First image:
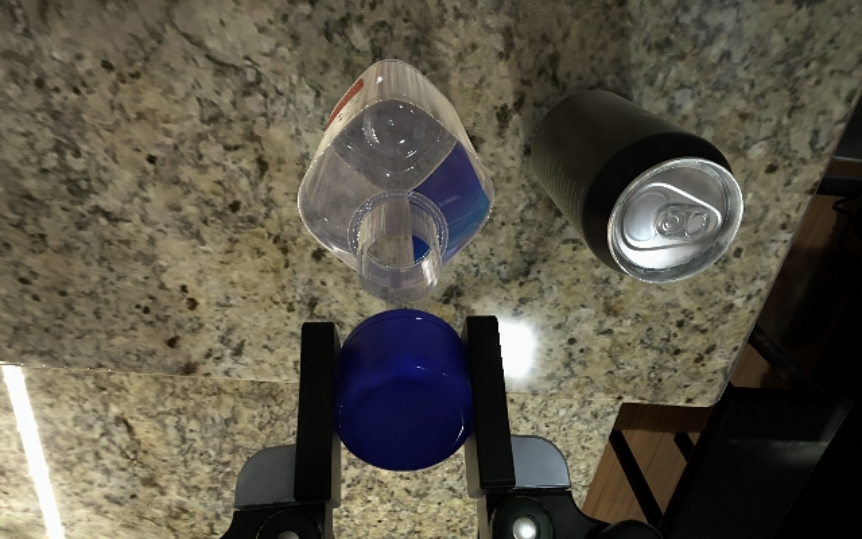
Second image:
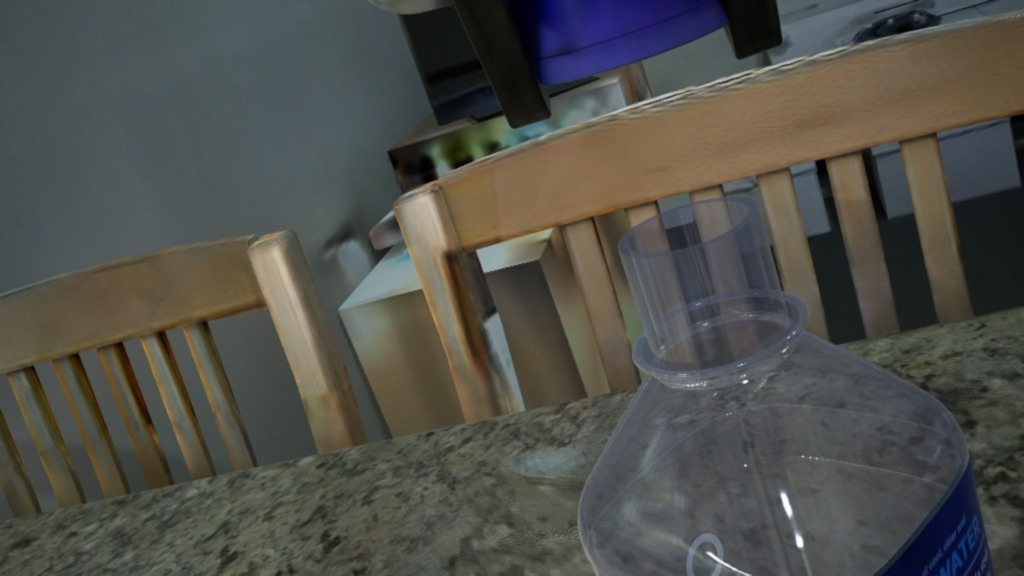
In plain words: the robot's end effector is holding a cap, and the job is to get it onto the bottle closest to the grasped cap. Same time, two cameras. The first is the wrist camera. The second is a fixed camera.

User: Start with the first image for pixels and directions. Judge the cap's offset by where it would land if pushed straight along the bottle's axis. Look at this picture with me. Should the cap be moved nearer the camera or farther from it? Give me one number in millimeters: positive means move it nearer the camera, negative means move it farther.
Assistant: +9 mm
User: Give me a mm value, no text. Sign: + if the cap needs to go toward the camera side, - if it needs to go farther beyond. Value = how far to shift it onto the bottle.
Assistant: 9
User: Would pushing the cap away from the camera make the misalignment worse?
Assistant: Yes
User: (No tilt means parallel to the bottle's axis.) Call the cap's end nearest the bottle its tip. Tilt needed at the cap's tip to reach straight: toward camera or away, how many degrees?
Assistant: Toward, 2°
